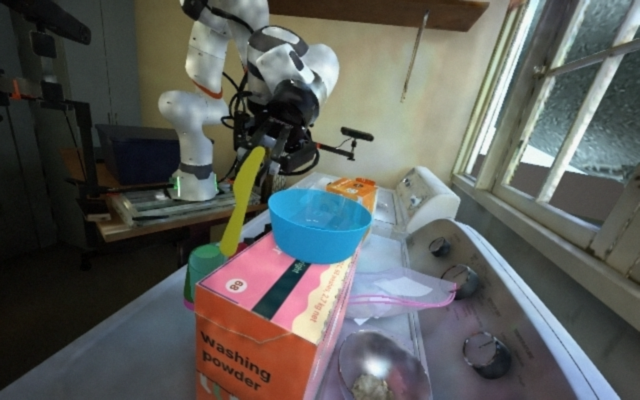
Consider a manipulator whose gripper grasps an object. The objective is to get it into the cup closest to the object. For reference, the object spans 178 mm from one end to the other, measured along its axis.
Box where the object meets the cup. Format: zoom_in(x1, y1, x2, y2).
zoom_in(130, 170, 280, 320)
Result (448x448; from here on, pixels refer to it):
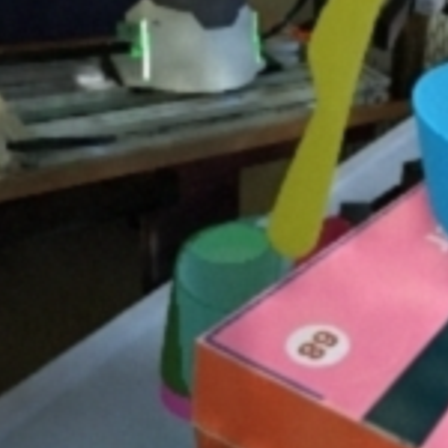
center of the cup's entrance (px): (273, 260)
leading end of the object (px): (289, 257)
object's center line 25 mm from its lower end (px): (300, 218)
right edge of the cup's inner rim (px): (358, 257)
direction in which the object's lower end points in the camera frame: [-0.36, 0.85, 0.38]
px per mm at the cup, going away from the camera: 1.1
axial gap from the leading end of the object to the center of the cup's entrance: 2.0 mm
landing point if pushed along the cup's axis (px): (289, 260)
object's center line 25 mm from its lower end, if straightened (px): (291, 214)

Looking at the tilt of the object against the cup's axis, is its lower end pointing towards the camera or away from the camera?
away

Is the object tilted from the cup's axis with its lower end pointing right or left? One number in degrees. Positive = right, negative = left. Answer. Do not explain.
-9

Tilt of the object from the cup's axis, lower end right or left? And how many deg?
9° left

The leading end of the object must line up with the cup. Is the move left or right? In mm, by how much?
7.6 mm left

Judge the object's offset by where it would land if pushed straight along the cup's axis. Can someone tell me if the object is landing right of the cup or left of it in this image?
It's landing right of it.
